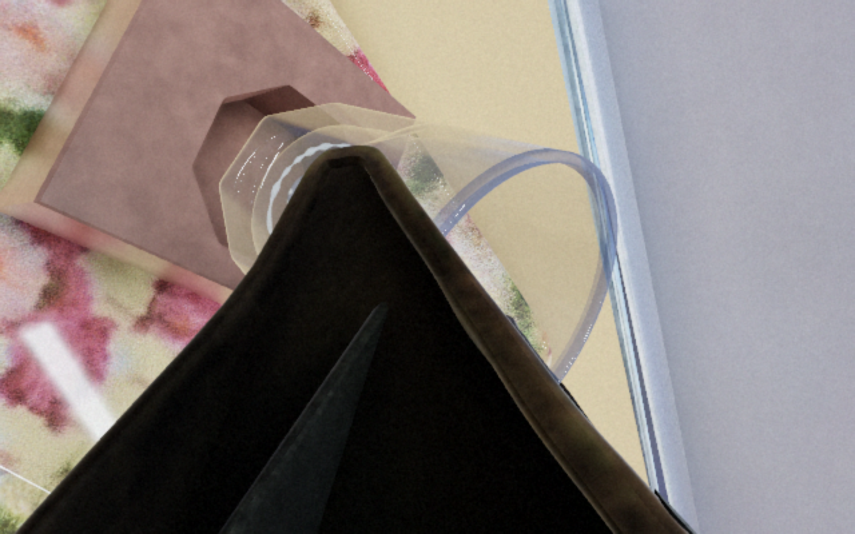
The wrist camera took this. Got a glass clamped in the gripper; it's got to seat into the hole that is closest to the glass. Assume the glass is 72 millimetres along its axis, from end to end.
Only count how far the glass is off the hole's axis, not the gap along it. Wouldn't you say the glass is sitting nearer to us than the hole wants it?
Yes
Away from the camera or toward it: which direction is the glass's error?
Toward the camera.
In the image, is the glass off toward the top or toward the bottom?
Bottom
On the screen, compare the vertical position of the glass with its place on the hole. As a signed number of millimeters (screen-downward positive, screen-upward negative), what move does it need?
-5 mm
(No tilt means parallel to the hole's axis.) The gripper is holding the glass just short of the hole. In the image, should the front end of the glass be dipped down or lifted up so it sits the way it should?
down
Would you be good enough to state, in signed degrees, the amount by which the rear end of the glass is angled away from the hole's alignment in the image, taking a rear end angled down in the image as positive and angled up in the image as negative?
+21.1°
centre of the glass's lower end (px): (305, 194)
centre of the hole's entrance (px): (285, 179)
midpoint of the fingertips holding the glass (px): (477, 251)
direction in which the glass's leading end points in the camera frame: [-0.66, -0.40, 0.64]
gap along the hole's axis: 25 mm
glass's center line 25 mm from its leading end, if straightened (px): (365, 189)
